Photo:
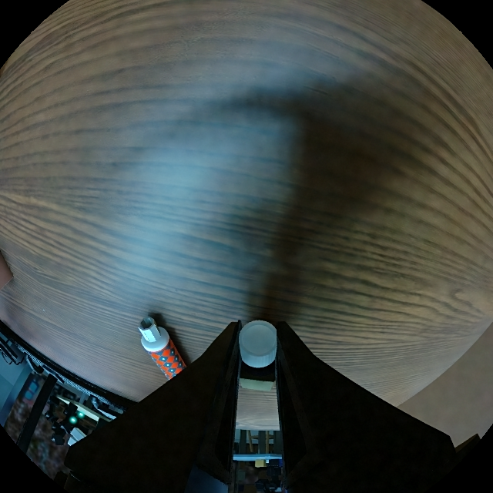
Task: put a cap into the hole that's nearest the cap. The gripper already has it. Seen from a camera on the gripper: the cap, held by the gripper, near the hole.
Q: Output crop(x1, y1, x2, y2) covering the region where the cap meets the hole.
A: crop(210, 290, 310, 390)
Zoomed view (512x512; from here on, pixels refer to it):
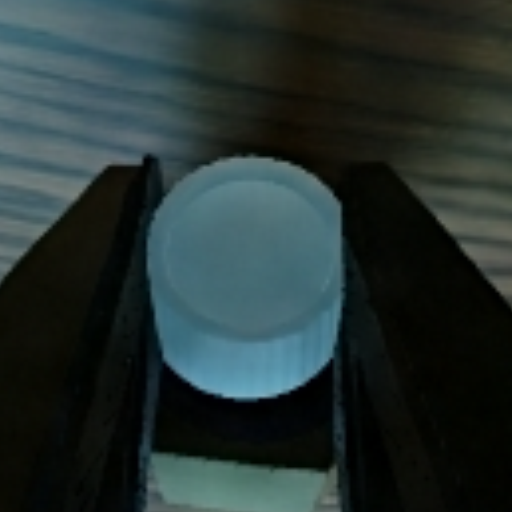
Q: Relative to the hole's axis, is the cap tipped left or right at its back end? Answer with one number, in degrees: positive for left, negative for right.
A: 0
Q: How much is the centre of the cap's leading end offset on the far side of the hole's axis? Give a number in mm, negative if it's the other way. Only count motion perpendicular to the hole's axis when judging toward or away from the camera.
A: 0
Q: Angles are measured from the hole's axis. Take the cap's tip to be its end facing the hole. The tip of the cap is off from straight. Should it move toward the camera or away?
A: toward
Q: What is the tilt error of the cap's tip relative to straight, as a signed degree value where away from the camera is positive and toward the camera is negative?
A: +5°
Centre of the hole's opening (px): (257, 328)
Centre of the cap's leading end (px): (247, 305)
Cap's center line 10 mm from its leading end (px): (249, 273)
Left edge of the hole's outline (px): (158, 324)
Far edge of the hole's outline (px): (260, 242)
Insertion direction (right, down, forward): [0.04, 0.75, 0.66]
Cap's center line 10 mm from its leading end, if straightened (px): (248, 265)
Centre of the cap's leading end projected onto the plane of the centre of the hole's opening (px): (247, 326)
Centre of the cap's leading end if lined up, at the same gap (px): (258, 307)
